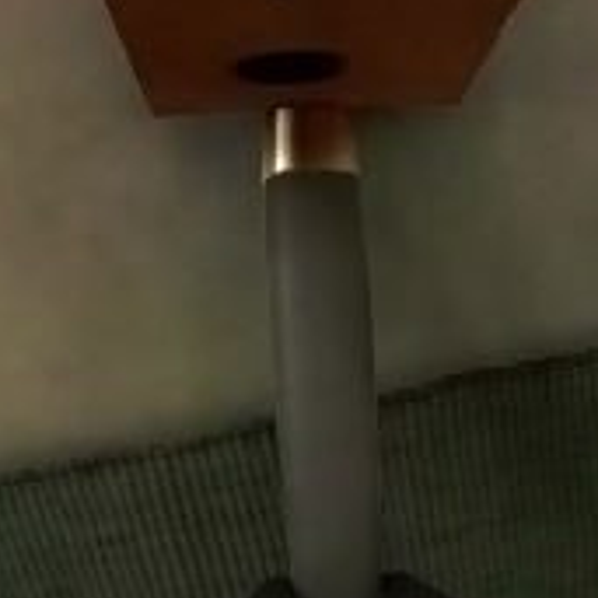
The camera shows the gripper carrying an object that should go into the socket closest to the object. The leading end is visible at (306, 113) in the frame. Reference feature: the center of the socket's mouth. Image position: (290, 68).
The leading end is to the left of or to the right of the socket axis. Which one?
Right
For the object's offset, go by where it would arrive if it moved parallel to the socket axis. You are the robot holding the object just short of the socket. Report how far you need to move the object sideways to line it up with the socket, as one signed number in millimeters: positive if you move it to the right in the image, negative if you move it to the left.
-2 mm
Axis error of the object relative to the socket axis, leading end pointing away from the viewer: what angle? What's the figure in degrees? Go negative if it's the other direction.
9
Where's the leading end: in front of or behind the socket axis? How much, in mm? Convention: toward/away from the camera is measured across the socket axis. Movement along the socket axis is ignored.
4 mm behind
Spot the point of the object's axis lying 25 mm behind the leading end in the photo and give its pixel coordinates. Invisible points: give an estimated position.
(316, 259)
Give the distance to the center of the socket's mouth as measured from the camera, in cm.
12.8 cm
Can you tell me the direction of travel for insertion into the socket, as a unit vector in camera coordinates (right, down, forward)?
[-0.06, -1.00, 0.05]
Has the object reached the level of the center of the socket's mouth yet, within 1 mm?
No
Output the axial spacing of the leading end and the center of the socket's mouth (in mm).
6
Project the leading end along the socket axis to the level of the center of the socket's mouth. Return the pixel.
(304, 77)
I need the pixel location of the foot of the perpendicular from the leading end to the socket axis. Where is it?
(292, 105)
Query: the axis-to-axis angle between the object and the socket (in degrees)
9
